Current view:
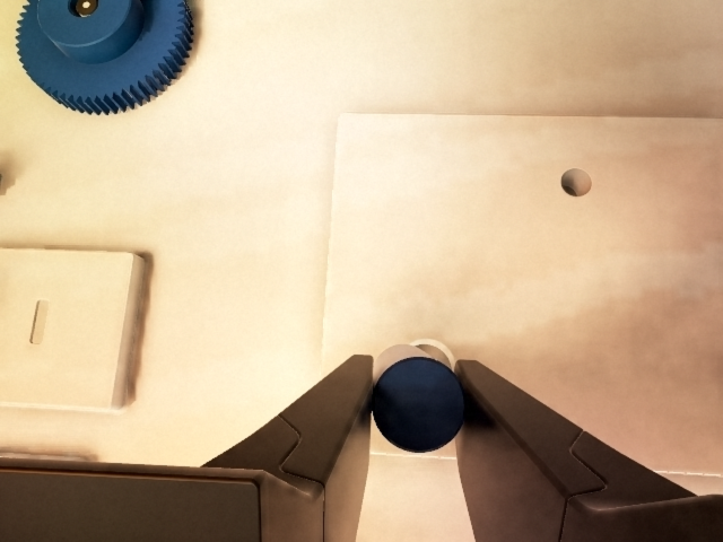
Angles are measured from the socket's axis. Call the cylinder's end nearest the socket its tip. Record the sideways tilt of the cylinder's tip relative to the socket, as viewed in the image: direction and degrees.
Left, 3°
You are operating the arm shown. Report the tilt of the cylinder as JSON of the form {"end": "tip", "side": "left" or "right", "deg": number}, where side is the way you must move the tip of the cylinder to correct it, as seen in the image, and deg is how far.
{"end": "tip", "side": "right", "deg": 3}
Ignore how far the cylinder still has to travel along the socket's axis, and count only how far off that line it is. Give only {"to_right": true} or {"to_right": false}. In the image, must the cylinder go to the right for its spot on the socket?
{"to_right": true}
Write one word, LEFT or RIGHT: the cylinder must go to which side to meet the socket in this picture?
RIGHT
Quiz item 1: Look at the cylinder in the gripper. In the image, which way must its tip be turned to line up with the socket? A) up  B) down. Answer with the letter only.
B
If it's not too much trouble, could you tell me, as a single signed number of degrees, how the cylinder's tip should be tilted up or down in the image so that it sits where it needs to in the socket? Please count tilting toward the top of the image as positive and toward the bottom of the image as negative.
-8°
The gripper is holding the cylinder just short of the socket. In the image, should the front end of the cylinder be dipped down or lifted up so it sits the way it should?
down
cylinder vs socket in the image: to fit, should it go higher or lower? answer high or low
high
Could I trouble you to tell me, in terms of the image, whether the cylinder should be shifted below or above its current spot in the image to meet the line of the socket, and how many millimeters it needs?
Above, 2.9 mm
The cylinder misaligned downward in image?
Yes
